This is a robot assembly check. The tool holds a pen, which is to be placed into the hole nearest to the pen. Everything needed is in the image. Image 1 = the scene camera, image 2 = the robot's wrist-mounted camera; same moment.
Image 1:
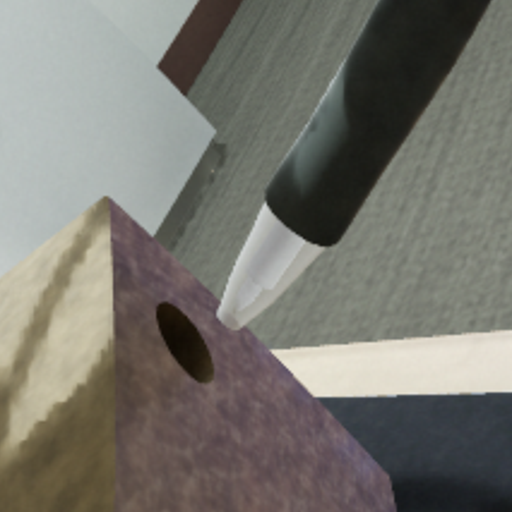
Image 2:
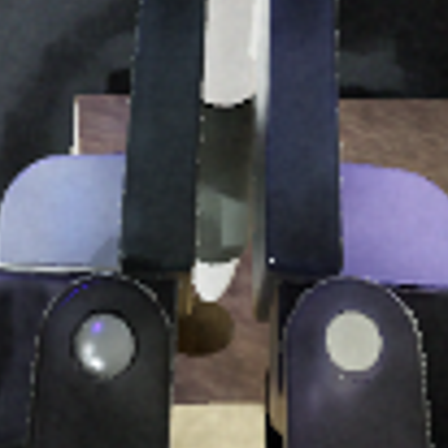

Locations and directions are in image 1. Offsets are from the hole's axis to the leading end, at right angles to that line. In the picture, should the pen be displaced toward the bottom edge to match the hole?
No
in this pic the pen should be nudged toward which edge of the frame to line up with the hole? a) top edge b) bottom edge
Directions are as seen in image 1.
a
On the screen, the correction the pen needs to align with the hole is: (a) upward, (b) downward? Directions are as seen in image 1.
(a) upward
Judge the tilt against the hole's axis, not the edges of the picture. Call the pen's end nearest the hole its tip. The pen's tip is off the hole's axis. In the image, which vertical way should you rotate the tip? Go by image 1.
Up
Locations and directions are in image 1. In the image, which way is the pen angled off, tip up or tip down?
Tip down
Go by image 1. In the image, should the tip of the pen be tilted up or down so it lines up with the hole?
up
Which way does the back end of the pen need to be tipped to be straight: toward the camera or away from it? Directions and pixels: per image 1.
The back end needs to be tipped away from the camera.
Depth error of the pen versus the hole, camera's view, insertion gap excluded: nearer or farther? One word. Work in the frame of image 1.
nearer
